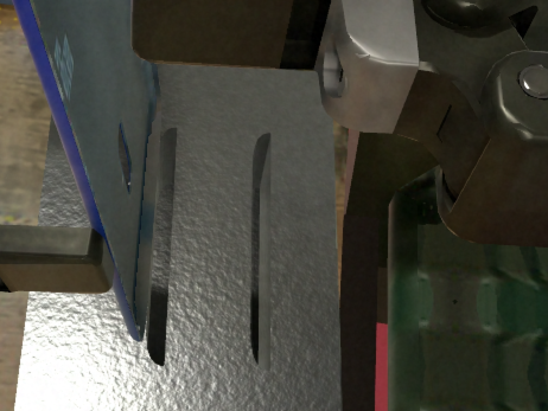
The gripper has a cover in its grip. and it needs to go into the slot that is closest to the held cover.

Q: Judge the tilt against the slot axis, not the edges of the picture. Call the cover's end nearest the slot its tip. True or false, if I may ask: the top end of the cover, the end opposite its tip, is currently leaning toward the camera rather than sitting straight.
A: True
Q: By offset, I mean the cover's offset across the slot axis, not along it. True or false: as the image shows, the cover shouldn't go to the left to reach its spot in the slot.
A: True
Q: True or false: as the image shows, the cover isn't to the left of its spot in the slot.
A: False
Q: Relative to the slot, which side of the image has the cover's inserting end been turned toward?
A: Right
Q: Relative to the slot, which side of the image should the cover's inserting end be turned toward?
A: Left
